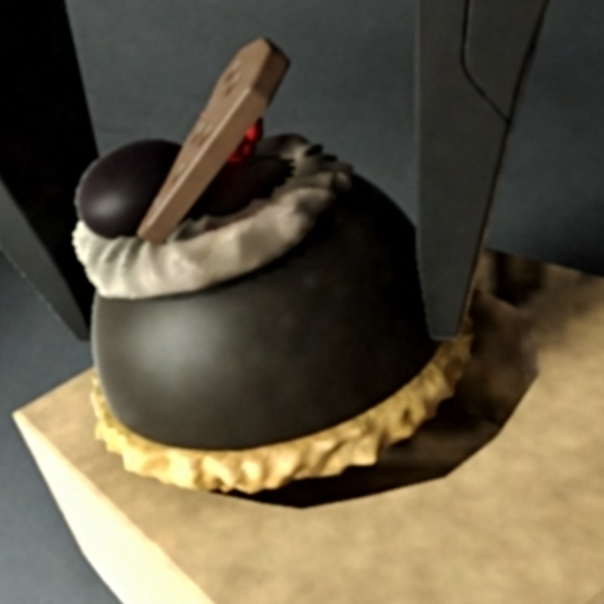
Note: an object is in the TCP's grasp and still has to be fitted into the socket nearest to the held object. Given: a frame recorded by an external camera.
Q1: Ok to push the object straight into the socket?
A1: No. Move the object 9 mm to the right and 1 mm toward the viewer. Then push it straight in.

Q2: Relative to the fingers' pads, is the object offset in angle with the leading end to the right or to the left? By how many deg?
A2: 1° right
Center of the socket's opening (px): (337, 372)
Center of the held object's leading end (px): (280, 370)
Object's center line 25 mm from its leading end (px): (243, 240)
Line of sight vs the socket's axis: 56°
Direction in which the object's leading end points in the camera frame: [0.26, 0.79, 0.55]
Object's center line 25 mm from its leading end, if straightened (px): (243, 240)
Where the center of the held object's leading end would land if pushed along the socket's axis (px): (283, 382)
